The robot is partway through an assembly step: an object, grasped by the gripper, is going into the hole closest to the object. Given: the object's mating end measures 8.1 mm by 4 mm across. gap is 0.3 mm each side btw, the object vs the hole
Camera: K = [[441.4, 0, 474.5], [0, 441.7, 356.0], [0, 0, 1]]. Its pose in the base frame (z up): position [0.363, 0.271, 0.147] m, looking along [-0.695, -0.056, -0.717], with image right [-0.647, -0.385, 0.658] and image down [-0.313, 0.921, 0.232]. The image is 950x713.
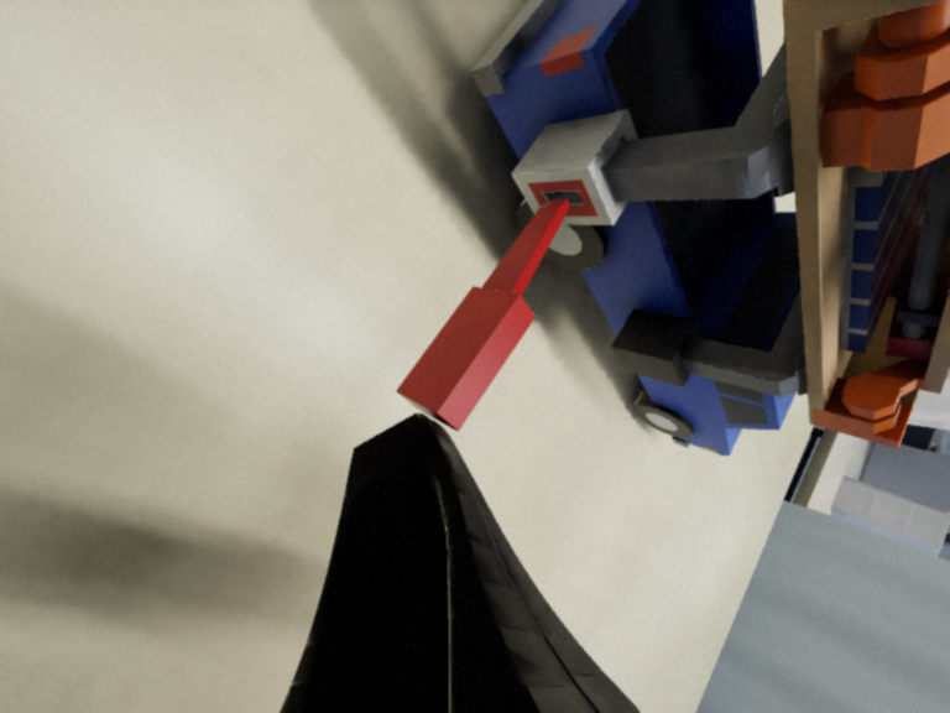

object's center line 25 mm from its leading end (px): (514, 265)
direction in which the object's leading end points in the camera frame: [0.56, -0.79, 0.25]
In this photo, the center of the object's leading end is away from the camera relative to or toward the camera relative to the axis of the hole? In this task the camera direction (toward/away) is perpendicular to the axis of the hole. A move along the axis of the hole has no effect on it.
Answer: toward
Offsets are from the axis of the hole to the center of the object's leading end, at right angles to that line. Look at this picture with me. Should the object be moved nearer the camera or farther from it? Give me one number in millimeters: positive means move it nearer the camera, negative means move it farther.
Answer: -9 mm
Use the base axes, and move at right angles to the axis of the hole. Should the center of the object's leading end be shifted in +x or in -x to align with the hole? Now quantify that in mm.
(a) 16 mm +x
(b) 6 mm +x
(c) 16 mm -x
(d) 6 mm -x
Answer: d
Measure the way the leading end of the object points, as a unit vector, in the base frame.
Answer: [-0.28, -0.96, 0.00]
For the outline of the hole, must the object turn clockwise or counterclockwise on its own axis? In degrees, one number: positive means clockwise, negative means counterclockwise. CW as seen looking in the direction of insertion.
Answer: 2
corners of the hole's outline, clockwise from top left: (542, 193), (577, 192), (583, 205), (548, 205)
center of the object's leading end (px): (560, 201)
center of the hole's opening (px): (562, 199)
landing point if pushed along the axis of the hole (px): (573, 183)
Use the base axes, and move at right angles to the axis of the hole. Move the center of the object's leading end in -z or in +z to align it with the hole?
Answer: -z
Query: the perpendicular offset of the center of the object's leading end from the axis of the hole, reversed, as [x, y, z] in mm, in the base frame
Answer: [-5.5, 1.6, -6.8]
